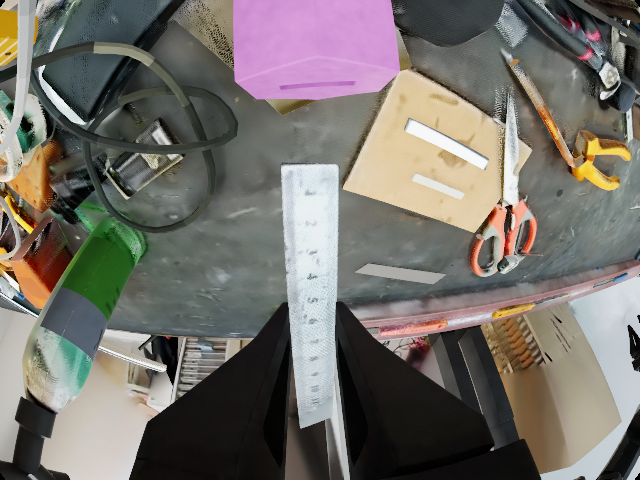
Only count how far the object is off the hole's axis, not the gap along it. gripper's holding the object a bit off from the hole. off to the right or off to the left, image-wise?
to the left
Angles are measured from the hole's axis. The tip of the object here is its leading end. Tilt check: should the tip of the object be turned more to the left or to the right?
left
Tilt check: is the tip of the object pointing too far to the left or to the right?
right
